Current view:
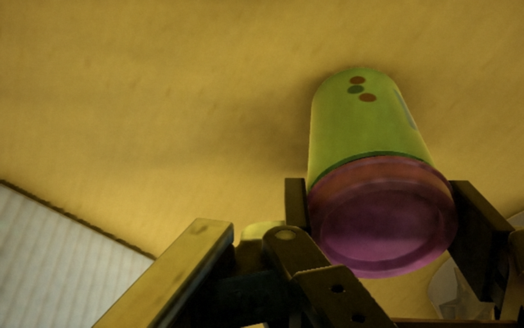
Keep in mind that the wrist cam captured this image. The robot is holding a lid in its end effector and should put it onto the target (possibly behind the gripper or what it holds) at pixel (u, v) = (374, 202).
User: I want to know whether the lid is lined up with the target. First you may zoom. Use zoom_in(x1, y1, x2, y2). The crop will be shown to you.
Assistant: zoom_in(270, 70, 520, 320)
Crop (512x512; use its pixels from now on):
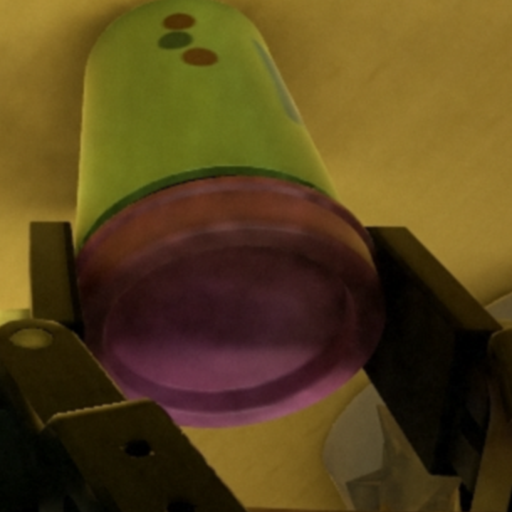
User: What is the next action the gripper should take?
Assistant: Shift the lid 0.2 cm to the near side. Then push it straight on.
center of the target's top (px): x=213, y=271
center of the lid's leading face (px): x=218, y=292
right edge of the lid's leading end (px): x=377, y=264
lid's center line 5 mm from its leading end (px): x=223, y=316
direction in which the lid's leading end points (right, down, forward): [0.02, -0.65, 0.76]
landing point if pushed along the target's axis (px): x=215, y=279
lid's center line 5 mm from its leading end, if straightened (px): x=223, y=316
